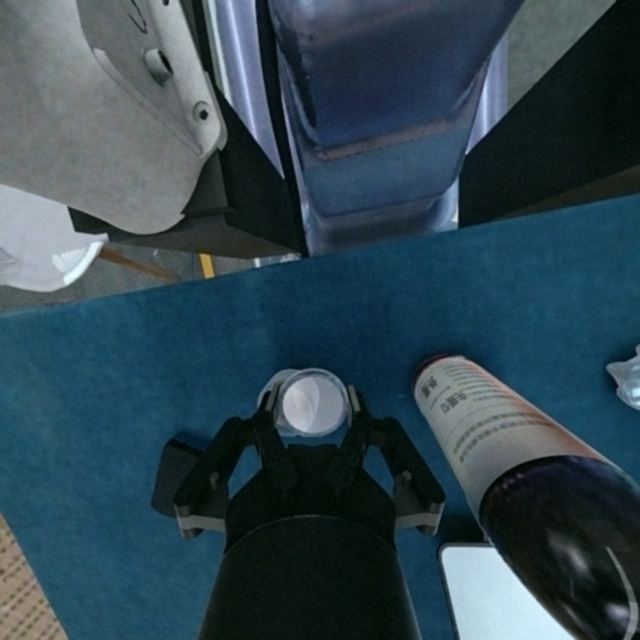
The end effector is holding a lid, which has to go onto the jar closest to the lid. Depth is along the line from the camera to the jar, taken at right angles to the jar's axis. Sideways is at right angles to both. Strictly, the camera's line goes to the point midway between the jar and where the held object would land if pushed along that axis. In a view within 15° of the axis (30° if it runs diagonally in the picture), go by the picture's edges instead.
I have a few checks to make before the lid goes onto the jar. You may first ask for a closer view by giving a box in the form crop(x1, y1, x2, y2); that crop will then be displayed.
crop(230, 320, 410, 500)
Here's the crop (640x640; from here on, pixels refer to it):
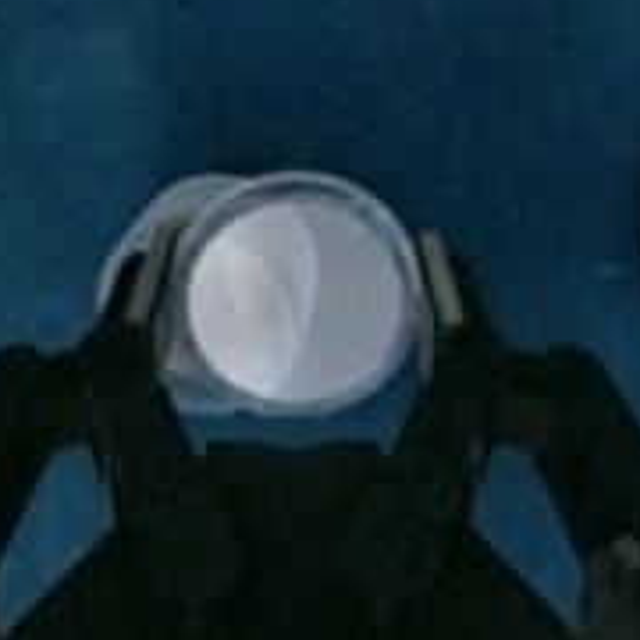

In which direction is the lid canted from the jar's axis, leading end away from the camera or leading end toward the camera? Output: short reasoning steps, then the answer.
Leading end at (295, 288)
10 mm back along its center line: (295, 310)
If it were straight, that would be at (288, 312)
The difference has a component of 4.4 px toward the camera
At about 3.66 px/mm, that's 4.4 / 3.66 = 1.2 mm
Its tail end leans asin(1.2 / 10) = 7° that way, so its leading end points away from the camera
=> away

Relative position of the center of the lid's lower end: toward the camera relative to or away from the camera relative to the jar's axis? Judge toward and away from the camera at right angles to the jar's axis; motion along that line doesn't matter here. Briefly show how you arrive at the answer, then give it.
Leading end at (295, 288), jar at (193, 328)
Gap along the axis ≈ 9.7 mm
Pushed straight on, it lands at (301, 267)
Its miss has a component of 96.7 px toward the camera
Scale that way ≈ 3.25 px/mm
Offset = 96.7 / 3.25 = 29.8 mm
=> toward

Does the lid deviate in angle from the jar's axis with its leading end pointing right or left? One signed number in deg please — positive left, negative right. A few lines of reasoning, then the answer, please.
Leading end at (295, 288)
10 mm back along its center line: (295, 310)
If it were straight, that would be at (288, 312)
The difference has a component of 5.4 px right
At about 4.21 px/mm, that's 5.4 / 4.21 = 1.3 mm
Its tail end leans asin(1.3 / 10) = 7° that way, so its leading end points left
=> +7
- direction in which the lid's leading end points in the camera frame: [-0.03, -0.14, 0.99]
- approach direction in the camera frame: [0.14, -0.21, 0.97]
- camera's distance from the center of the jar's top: 23.4 cm
